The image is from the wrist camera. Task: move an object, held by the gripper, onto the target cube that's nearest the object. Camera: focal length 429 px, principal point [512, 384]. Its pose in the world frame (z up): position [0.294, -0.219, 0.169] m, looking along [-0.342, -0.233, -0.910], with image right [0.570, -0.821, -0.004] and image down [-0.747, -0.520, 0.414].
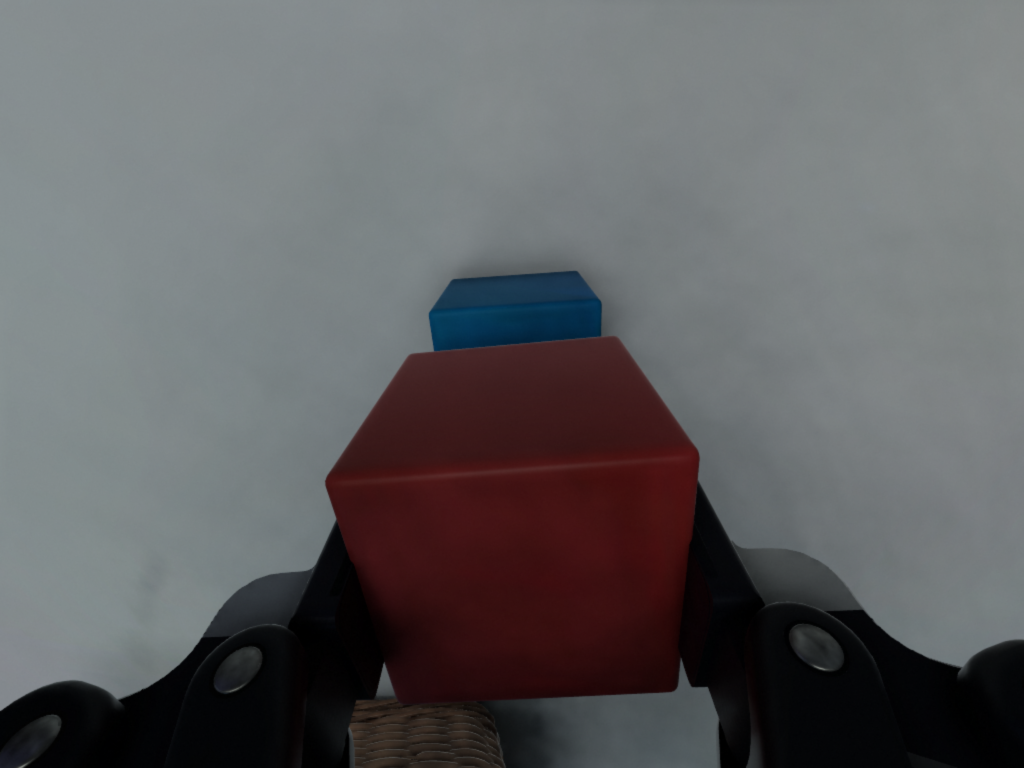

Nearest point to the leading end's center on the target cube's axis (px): [520, 426]

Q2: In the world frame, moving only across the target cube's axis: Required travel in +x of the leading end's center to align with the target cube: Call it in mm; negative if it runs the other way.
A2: 1.9

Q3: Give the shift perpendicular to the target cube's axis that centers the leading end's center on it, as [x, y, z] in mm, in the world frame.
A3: [1.9, 1.4, 0.0]

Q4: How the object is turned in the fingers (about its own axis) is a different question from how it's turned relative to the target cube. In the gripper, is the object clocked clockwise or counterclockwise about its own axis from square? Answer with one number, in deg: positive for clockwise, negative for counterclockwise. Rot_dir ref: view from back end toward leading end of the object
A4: -1
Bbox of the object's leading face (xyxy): [406, 333, 619, 516]
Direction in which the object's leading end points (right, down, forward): [0.01, -0.41, 0.91]
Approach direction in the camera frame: [0.00, -0.41, 0.91]

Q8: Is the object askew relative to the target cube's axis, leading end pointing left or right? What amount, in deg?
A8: 0°
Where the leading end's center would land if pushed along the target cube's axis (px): [519, 392]

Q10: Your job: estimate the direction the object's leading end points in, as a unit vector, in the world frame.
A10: [0.00, -0.01, -1.00]

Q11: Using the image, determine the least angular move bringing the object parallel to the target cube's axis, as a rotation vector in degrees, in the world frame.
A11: [1, 0, 0]

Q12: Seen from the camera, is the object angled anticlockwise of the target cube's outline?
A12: Yes

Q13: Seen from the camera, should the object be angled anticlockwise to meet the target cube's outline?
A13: No

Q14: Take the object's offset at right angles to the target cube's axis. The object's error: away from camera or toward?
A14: Away from the camera.

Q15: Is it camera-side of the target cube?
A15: No.
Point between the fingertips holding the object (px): [521, 466]

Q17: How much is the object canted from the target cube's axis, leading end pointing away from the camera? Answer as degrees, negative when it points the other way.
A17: 0

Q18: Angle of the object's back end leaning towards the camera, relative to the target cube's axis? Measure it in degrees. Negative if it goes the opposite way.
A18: 0
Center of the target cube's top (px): [519, 385]
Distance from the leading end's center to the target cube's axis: 2.3 mm
